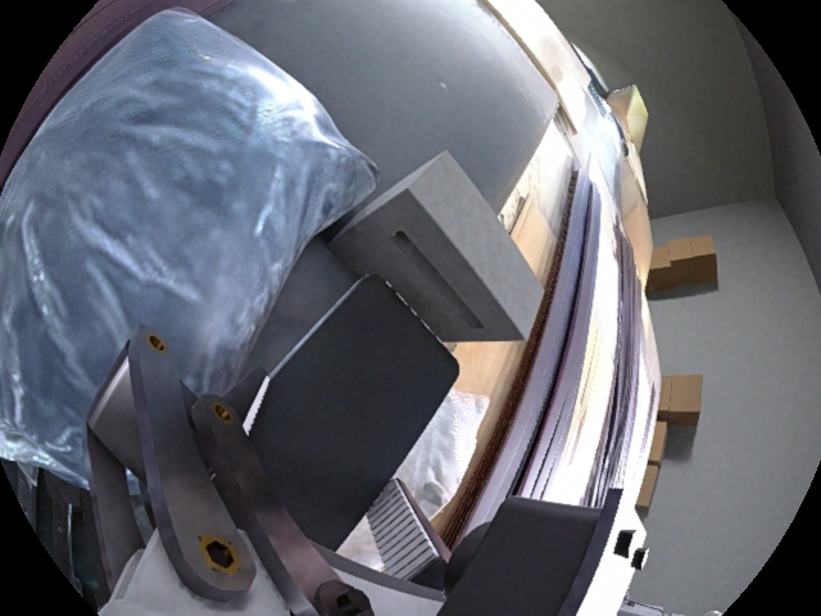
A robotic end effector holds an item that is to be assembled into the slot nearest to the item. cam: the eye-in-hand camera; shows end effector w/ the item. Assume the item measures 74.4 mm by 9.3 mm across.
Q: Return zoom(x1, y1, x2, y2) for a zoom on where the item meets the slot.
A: zoom(210, 190, 620, 600)
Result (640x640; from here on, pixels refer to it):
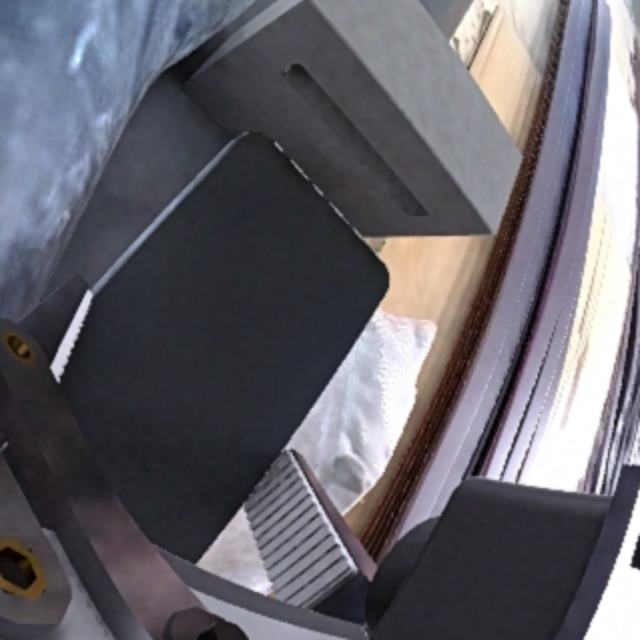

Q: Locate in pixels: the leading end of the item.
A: (325, 205)

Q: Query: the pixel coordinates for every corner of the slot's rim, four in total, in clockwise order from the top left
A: (278, 72), (298, 61), (430, 215), (407, 217)

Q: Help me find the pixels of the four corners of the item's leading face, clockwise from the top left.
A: (253, 136), (265, 128), (393, 269), (377, 270)

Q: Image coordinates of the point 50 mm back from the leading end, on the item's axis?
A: (235, 322)

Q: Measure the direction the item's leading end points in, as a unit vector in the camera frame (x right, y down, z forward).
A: [0.54, -0.67, 0.51]

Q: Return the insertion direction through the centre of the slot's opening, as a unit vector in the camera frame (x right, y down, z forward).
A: [0.49, -0.75, 0.45]

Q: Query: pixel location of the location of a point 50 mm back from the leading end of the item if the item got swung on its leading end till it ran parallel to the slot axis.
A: (245, 332)

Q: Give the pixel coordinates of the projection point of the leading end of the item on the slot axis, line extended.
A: (327, 199)

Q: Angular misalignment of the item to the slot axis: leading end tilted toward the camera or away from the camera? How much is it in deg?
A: away, 4 deg

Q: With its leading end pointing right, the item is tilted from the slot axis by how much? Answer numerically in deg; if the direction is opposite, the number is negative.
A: +5

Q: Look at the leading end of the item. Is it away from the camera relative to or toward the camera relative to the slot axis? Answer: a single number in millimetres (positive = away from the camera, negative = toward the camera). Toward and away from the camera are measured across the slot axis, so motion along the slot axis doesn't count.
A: +4.3

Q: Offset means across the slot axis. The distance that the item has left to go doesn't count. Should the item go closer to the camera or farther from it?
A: Closer

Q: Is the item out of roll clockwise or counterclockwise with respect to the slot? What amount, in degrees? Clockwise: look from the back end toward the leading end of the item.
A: counterclockwise, 7 deg

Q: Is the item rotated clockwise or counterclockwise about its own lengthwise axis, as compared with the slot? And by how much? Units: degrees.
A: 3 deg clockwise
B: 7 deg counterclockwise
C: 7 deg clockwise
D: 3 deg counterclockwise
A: B
